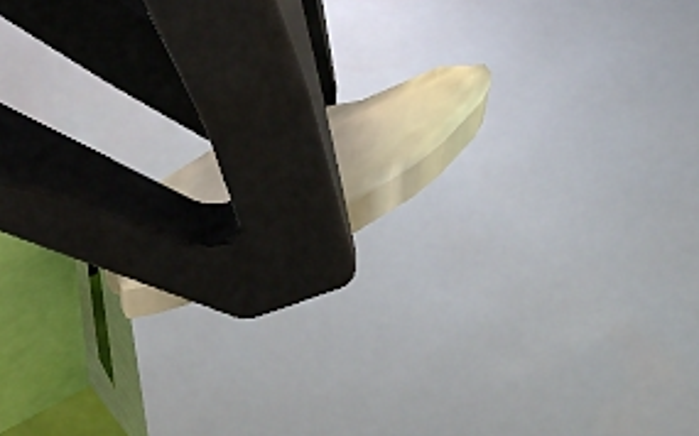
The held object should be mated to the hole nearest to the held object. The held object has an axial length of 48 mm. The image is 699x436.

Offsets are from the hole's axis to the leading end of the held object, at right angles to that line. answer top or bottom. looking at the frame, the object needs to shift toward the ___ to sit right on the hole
bottom
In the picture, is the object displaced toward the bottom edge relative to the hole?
No
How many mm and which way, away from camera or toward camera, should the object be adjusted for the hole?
4 mm toward the camera.
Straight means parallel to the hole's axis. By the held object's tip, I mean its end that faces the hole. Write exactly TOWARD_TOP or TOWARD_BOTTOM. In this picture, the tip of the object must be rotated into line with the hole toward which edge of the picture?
TOWARD_BOTTOM
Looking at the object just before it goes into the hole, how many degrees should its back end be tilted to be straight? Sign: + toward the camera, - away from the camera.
-10.2°
